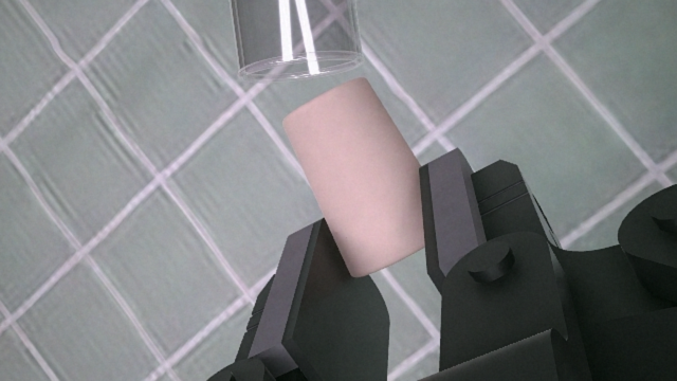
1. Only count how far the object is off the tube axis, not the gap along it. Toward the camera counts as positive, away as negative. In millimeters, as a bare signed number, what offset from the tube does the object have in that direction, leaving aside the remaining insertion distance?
-4
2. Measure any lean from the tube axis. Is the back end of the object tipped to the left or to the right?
right
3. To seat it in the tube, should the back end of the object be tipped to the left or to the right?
left
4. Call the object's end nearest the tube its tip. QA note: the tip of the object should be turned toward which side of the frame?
Right
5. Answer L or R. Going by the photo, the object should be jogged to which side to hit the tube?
L
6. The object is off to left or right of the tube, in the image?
Right
